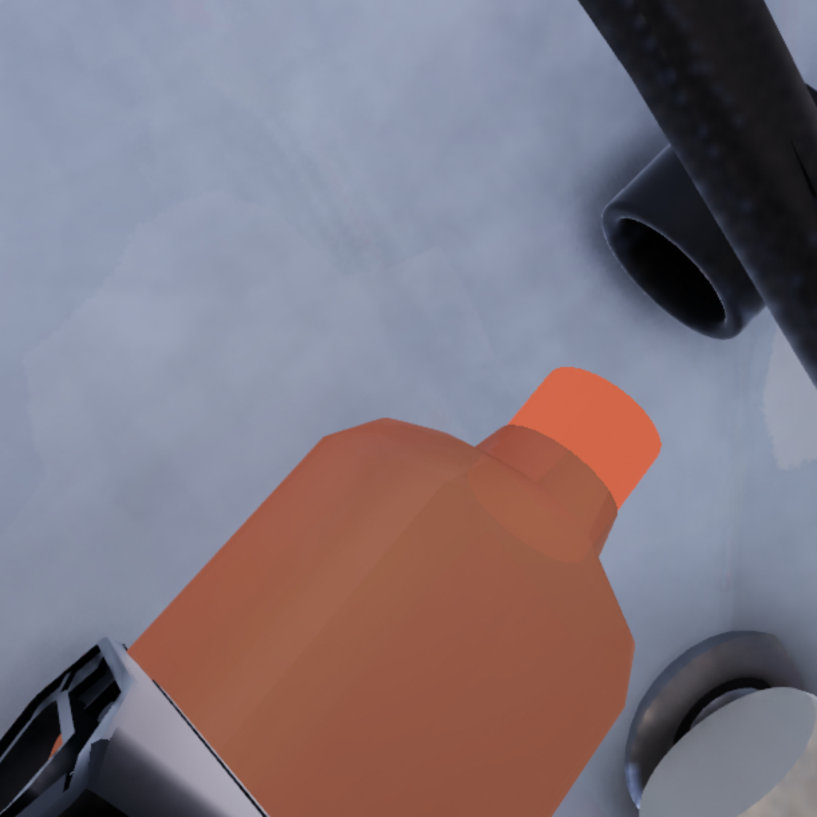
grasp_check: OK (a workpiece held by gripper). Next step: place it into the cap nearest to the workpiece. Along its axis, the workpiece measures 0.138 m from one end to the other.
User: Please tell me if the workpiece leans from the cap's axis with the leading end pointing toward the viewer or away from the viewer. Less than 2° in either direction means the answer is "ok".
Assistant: away
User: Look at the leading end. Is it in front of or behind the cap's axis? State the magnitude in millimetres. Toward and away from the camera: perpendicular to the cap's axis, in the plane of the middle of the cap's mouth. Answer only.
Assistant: behind, 4.1 mm
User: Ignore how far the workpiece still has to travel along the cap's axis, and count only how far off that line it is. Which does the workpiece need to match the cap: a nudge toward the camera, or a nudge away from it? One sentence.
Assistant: It needs a nudge toward the camera.
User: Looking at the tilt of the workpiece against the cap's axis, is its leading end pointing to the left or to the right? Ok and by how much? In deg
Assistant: left, 6°
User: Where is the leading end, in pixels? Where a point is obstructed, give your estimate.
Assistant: [602, 415]
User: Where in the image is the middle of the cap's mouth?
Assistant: [666, 276]
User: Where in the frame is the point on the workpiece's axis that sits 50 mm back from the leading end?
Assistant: [418, 650]
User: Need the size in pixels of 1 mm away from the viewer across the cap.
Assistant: 2.1
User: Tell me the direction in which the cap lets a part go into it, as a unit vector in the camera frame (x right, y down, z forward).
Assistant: [0.71, -0.70, 0.08]
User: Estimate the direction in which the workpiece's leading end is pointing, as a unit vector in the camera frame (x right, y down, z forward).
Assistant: [0.60, -0.72, 0.35]
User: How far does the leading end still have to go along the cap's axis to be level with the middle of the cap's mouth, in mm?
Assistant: 23.6 mm
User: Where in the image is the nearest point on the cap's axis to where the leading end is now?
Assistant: [568, 374]
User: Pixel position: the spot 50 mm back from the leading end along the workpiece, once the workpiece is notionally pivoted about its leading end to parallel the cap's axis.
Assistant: [392, 627]
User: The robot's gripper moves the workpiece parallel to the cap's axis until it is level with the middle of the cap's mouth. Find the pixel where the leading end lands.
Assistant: [698, 318]
